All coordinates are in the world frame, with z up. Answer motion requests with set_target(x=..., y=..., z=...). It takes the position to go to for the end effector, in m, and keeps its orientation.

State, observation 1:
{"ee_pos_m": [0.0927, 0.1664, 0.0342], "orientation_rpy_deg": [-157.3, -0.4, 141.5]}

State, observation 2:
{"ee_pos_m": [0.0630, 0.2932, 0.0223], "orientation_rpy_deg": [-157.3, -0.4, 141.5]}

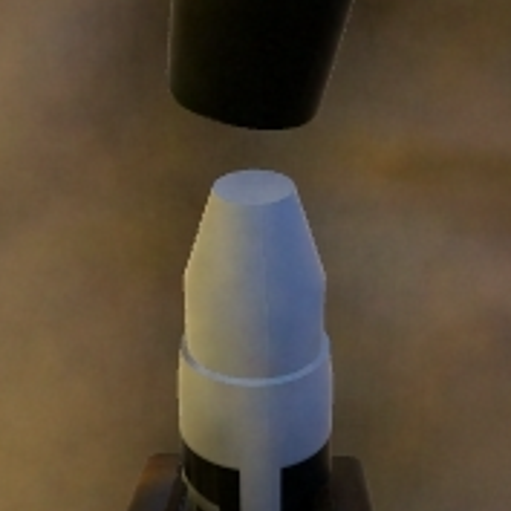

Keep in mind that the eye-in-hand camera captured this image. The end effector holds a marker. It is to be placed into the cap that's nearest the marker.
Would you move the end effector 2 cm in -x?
set_target(x=0.0430, y=0.2932, z=0.0223)
